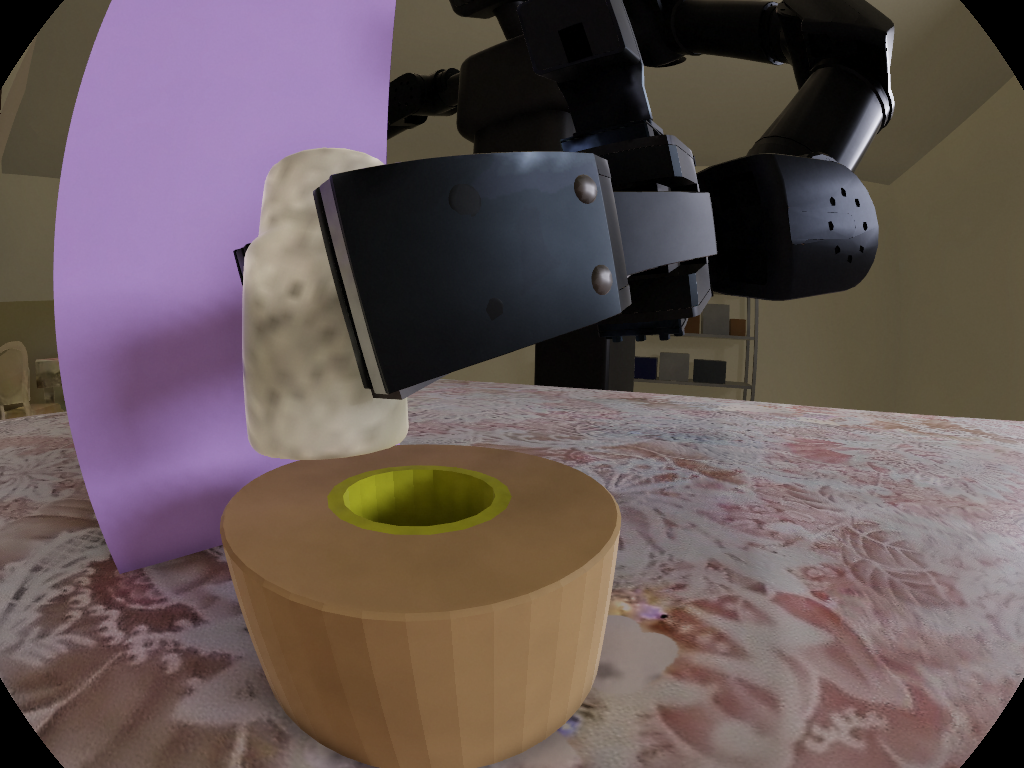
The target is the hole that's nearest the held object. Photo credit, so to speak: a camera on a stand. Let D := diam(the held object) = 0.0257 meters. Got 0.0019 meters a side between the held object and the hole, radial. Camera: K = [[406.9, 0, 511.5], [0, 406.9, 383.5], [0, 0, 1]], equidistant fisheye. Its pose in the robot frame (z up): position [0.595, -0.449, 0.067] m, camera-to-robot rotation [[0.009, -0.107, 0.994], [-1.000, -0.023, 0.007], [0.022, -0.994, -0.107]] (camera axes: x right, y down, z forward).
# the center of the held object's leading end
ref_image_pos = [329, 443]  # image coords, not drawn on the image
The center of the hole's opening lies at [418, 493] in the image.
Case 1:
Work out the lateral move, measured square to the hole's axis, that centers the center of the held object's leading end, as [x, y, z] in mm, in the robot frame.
[15.2, -10.8, 0.0]
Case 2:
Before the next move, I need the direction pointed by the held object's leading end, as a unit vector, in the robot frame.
[-0.05, -0.05, -1.00]
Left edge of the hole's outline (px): [342, 496]
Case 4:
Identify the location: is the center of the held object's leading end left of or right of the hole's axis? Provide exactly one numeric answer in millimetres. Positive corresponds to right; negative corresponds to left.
-15
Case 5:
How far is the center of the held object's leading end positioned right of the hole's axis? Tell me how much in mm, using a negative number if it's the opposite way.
-15
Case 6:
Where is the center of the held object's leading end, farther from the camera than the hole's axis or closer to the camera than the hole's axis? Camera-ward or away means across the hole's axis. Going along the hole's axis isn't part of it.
Closer
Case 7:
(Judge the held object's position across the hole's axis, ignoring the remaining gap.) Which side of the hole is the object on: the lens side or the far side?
the lens side
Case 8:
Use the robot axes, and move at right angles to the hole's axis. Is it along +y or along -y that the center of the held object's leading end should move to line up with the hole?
-y
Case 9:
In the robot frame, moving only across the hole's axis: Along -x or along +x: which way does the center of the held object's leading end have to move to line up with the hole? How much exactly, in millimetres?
+x, 15 mm
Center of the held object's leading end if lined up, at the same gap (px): [416, 427]
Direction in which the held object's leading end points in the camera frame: [0.03, 1.00, 0.06]
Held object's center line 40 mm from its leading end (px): [328, 196]
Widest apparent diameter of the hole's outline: 152 px
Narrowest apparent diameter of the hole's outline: 57 px
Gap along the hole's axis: 13 mm
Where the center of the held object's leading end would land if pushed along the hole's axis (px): [336, 519]
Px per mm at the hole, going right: 5.1
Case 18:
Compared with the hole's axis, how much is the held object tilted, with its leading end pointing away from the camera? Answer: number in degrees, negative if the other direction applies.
-3.4
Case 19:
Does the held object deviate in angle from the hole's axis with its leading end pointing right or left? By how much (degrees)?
Right, 1.8°
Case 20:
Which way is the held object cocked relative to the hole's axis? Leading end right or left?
Right
